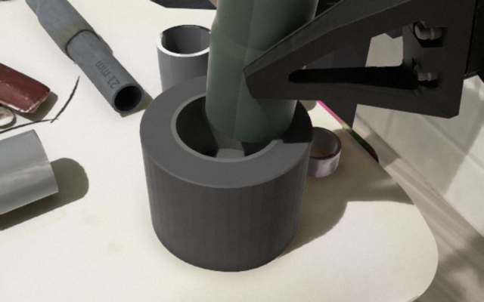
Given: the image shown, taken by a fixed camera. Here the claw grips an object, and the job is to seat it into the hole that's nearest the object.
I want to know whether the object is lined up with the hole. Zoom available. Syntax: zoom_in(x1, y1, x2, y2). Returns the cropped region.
zoom_in(90, 0, 360, 270)
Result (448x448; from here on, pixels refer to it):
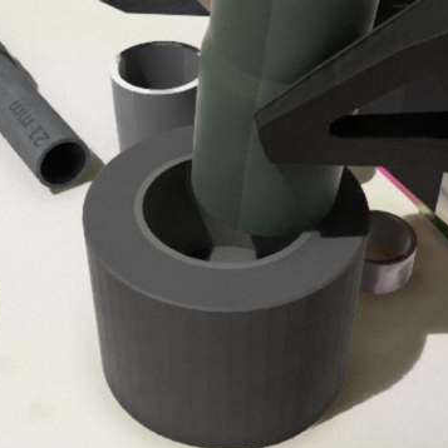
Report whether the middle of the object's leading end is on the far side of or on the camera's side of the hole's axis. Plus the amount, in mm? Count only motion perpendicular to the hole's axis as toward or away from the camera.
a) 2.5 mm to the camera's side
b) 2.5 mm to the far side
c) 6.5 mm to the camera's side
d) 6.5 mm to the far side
d
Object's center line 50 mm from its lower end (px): [288, 30]
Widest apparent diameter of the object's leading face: 146 px
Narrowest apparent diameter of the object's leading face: 103 px
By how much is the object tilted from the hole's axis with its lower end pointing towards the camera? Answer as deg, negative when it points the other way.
-7
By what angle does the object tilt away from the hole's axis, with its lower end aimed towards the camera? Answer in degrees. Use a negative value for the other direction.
-7
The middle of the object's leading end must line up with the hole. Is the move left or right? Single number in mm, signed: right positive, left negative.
-9.8
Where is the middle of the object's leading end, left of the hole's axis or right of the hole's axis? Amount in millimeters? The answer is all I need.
Right, 9.8 mm
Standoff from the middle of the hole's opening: 2.7 mm
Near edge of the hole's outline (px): [223, 263]
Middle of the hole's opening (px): [226, 204]
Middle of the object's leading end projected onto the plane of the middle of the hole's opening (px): [263, 190]
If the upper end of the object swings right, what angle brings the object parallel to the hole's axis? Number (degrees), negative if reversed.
-4
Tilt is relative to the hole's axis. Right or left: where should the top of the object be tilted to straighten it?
left
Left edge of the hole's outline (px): [142, 202]
